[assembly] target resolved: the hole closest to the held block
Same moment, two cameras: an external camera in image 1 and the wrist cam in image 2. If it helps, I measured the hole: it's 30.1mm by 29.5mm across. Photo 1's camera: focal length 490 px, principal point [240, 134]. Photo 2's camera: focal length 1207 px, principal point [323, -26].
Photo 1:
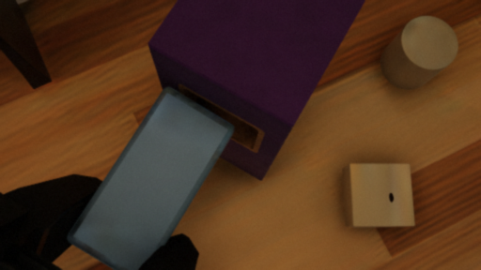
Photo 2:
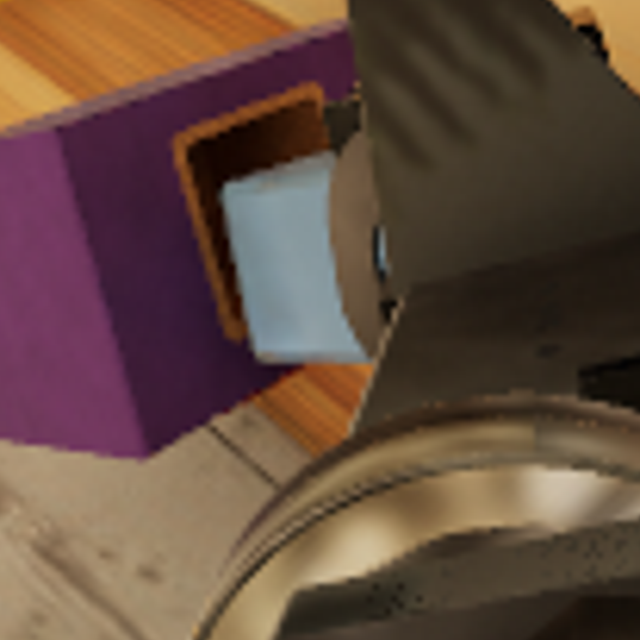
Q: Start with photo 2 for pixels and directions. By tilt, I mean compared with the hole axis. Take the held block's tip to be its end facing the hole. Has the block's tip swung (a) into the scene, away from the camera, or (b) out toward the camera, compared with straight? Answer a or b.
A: b
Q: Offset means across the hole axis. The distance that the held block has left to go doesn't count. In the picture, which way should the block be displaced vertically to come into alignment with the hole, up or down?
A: Up
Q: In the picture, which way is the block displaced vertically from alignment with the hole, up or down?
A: Down
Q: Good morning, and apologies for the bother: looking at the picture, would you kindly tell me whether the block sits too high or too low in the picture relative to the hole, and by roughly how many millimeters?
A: Too low, by 8 mm
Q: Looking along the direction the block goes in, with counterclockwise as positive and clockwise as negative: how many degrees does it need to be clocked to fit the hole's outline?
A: 6°
